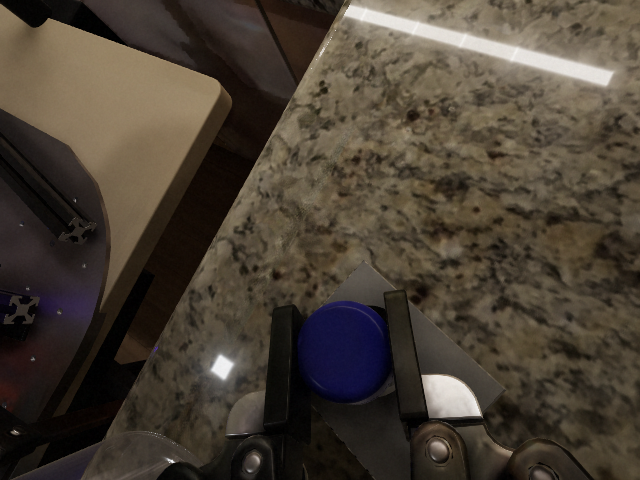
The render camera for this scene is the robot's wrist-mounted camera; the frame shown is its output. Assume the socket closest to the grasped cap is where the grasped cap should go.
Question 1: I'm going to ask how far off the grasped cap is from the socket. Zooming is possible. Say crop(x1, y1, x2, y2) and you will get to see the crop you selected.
crop(250, 220, 460, 430)
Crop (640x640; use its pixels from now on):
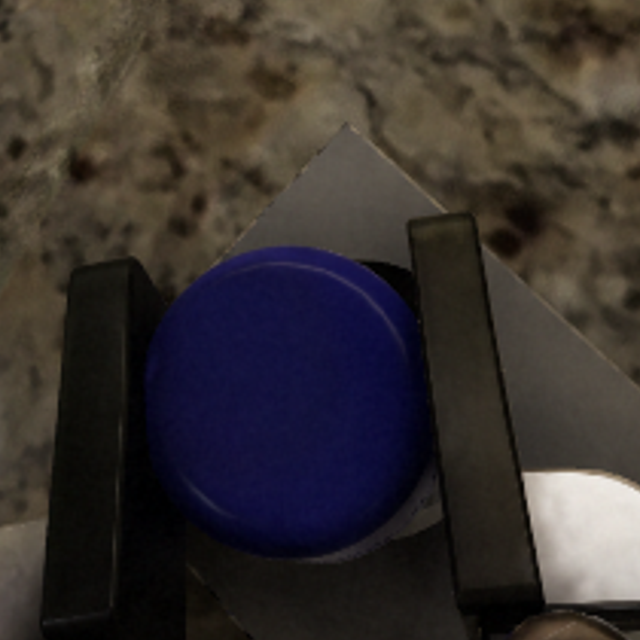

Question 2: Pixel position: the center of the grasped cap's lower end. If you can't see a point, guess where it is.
[313, 420]

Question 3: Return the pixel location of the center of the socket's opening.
[357, 396]

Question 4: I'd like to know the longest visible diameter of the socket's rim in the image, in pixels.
286 px

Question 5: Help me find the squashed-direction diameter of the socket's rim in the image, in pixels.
267 px

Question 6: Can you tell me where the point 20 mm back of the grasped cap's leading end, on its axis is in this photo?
[282, 391]

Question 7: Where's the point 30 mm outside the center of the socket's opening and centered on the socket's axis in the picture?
[321, 428]

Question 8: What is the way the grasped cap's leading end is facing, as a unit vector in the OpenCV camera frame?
[0.24, 0.44, 0.87]

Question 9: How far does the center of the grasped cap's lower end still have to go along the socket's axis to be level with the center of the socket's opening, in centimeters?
Unclear when looking along the axis: roughly 0 to 1.4 cm. A look from the side would help.

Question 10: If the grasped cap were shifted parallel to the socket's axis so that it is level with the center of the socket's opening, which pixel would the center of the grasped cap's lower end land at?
[322, 413]

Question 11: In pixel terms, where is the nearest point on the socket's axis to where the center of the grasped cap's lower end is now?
[351, 402]

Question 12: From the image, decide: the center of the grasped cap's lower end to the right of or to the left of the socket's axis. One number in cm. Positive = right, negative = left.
-0.4

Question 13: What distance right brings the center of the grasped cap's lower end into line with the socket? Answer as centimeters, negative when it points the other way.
0.4

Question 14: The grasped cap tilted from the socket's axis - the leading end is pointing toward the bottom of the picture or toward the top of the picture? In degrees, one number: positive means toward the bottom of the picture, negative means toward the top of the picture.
14.2

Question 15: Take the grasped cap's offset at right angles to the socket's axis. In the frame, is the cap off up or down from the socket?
down

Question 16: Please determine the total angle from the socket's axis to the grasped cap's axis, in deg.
14.2 degrees
